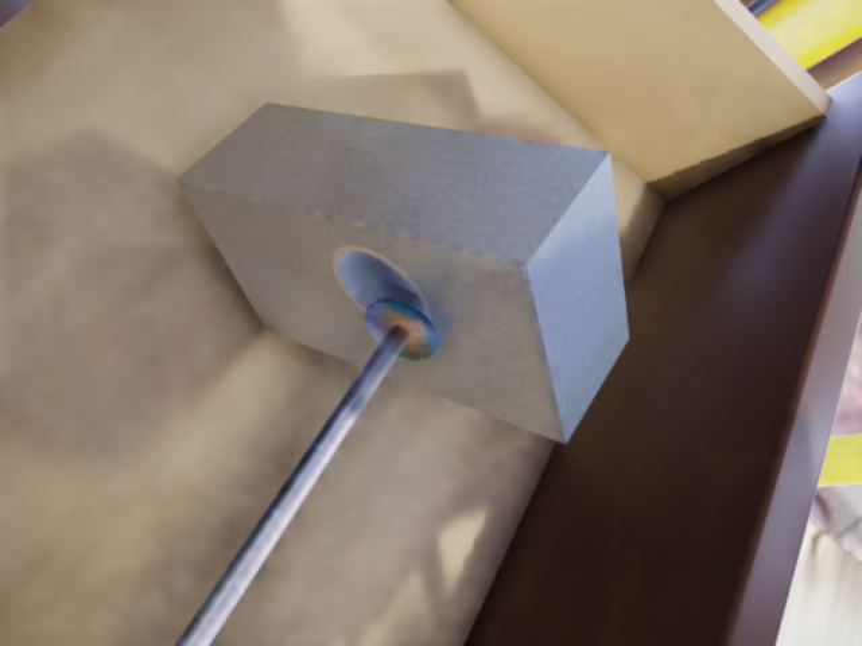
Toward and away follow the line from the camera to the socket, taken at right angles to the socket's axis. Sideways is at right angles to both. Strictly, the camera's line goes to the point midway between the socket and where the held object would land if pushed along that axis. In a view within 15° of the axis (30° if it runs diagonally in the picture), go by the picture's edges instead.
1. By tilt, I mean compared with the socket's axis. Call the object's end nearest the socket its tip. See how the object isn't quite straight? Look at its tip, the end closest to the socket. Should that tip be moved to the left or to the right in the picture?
Right

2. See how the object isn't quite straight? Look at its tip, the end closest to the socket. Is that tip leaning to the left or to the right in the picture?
Left

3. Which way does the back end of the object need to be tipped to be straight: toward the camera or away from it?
The back end needs to be tipped away from the camera.

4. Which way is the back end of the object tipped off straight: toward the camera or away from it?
The back end is tipped toward the camera.

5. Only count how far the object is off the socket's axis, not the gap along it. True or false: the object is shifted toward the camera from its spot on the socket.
False

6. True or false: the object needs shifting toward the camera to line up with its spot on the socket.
True

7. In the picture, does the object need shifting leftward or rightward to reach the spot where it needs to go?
It needs shifting leftward.

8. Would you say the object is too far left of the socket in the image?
No
